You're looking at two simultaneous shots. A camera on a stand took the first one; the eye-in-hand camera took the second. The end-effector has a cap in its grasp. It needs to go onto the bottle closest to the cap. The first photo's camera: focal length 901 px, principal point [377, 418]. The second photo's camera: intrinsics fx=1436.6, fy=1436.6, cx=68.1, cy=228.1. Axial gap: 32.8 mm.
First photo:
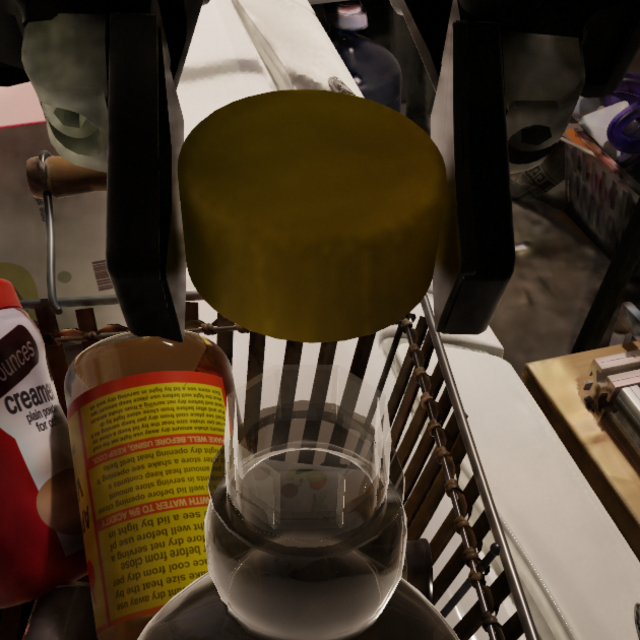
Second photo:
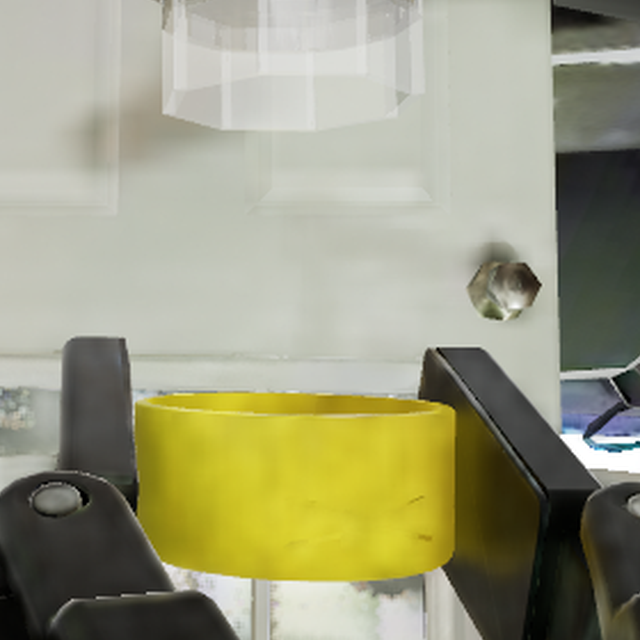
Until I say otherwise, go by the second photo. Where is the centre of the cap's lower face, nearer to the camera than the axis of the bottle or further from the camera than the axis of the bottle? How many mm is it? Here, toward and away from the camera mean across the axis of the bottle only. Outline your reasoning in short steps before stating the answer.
The second photo: leading end at [292, 403], bottle at [289, 105]
The first photo: leading end at [311, 256], bottle at [308, 416]
Let g be the gap along the axis, d the offset away from the second photo's camera, and s the offset to the right in the second photo
s ≈ 0.1 mm
In the second photo it looks 32.2 mm out along the axis: 0.97 g + 0.23 d = 32.2
In the first photo it looks 22.4 mm out along the axis: 0.72 g - 0.68 d + 0.15 s = 22.4
Solving: g = 32.8 mm, d = 1.8 mm
So: 1.8 mm further
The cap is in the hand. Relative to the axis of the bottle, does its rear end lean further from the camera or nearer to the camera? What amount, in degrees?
6 deg further
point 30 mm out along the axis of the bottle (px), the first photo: [308, 266]
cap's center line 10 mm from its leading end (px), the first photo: [312, 197]
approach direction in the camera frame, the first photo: [-0.06, 0.72, 0.70]
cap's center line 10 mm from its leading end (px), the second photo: [291, 495]
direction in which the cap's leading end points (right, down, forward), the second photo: [0.01, -1.00, 0.05]
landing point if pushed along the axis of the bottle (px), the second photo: [290, 108]
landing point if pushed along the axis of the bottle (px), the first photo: [310, 423]
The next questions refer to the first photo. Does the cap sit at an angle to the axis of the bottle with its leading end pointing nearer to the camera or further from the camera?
further
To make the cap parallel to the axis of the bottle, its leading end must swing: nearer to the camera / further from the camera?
nearer
